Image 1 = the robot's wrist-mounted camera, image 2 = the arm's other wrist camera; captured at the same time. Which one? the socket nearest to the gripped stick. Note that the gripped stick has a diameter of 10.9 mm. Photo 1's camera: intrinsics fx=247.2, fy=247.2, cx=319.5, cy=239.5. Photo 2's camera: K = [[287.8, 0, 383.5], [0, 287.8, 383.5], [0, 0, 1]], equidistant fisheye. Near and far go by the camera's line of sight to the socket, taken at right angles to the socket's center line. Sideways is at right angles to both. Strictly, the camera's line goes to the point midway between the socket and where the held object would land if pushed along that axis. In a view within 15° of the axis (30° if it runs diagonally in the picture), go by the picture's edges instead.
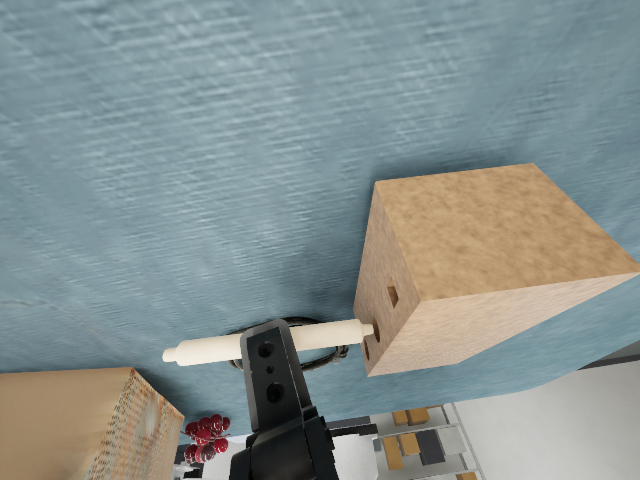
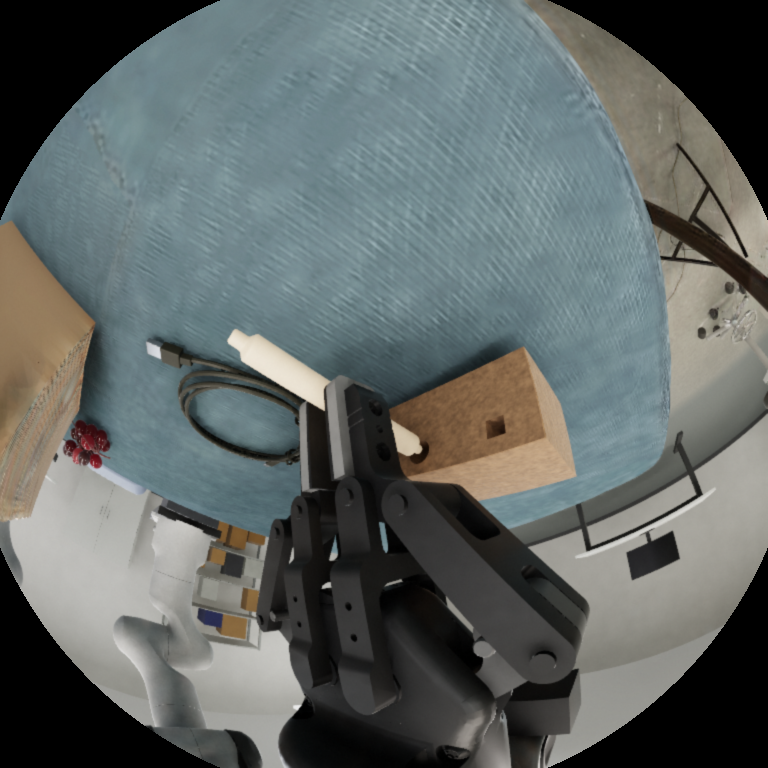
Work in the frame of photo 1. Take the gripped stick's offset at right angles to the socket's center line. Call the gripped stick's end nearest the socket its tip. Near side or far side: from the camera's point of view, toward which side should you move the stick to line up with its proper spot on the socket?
Far side
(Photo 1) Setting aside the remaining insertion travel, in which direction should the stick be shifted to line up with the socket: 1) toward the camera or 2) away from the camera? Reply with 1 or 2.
2
